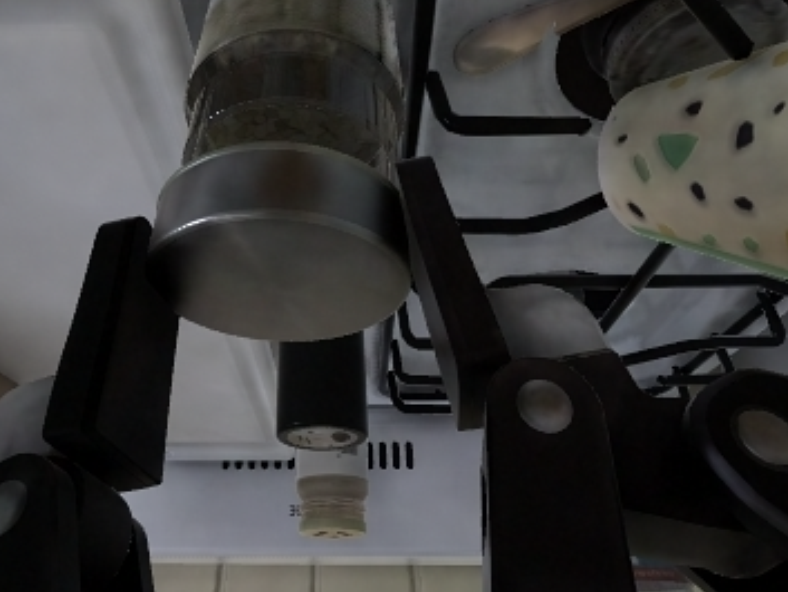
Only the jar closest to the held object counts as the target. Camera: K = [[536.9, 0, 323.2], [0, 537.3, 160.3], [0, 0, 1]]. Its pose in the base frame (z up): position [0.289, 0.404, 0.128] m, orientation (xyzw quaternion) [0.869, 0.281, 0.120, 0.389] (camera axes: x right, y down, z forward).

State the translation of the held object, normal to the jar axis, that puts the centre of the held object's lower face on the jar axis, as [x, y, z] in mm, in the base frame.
[-3.4, 7.6, 0.0]
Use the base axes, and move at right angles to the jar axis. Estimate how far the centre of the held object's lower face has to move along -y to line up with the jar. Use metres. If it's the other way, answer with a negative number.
-0.0076
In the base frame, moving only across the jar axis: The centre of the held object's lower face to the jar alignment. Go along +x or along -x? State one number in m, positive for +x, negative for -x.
-0.0034
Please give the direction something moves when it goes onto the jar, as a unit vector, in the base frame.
[0.00, 0.00, -1.00]
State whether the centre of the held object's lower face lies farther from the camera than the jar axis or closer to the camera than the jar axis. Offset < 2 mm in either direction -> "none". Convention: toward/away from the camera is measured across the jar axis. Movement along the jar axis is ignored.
farther
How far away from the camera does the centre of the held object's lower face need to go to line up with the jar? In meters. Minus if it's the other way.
-0.0082
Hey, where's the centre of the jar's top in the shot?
[291, 179]
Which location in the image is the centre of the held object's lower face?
[284, 222]
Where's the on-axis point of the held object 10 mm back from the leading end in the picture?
[280, 271]
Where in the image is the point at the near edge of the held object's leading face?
[289, 138]
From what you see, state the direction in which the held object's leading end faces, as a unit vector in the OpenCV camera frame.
[0.02, -0.76, 0.65]
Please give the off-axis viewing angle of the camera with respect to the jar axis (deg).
50
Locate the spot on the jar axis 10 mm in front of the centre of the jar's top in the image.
[288, 225]
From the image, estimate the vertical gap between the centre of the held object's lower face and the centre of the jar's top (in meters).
0.0037
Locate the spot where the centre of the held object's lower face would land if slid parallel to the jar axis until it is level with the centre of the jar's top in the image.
[285, 206]
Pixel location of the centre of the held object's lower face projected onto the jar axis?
[290, 195]
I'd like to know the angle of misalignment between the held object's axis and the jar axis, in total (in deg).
1
